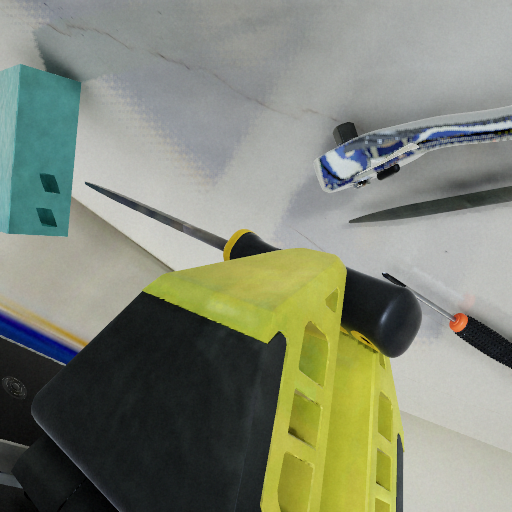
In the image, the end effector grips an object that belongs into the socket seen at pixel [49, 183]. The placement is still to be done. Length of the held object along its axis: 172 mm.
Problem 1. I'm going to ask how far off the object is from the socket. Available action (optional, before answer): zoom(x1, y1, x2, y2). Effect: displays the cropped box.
zoom(0, 130, 130, 260)
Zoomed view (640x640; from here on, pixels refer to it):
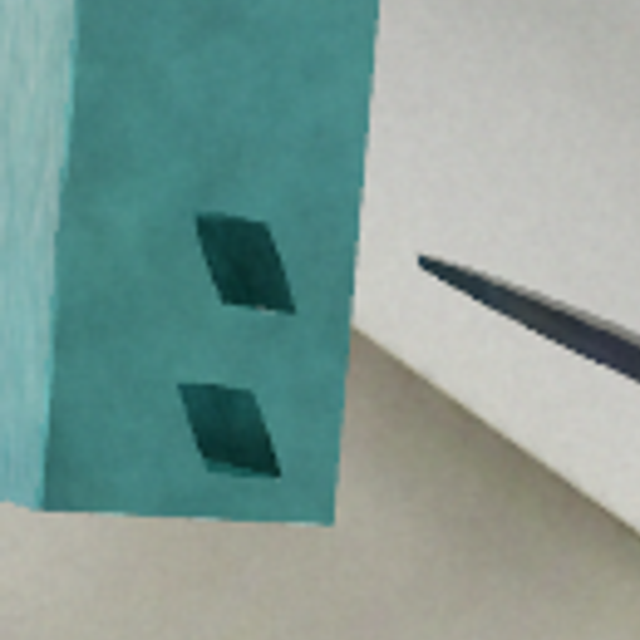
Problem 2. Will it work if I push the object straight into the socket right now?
Not yet. Tilt the object's tail end 8.5 degrees up in the image, pivoting on its leading end. Shift the object 7.1 mm towards the camera. Then guide it straight in.
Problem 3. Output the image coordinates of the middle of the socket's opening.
(244, 263)
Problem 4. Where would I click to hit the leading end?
(423, 260)
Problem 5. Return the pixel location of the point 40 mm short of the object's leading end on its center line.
(619, 349)
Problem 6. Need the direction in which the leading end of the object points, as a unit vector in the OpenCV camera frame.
[-0.67, -0.30, 0.68]
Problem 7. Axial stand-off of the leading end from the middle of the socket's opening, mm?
24.6 mm
